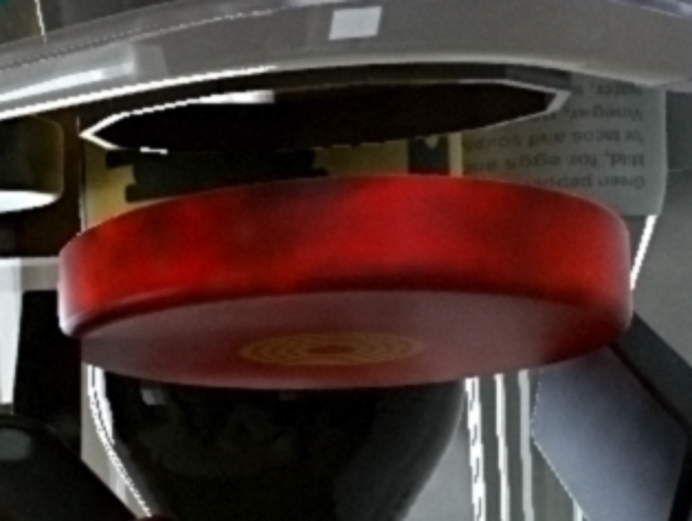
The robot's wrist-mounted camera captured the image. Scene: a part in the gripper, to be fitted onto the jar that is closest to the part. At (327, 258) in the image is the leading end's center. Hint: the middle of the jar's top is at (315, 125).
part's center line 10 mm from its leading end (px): (330, 341)
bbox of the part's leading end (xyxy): [57, 172, 627, 315]
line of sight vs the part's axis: 76°
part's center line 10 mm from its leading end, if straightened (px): (331, 343)
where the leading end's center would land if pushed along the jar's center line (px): (322, 120)
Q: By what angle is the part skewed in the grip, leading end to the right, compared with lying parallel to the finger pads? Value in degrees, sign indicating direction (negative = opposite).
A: 0
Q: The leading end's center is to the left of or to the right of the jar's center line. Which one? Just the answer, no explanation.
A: right
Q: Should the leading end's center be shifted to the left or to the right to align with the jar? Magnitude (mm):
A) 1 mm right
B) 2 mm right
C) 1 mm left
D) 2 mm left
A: C
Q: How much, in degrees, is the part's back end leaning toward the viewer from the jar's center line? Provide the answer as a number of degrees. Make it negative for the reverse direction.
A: 13
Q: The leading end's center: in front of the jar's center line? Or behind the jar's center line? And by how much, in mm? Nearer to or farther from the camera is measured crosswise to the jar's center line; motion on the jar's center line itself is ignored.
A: Hard to tell from this view: probably between 11 mm in front and 1 mm in front. A closer look or another angle would help.
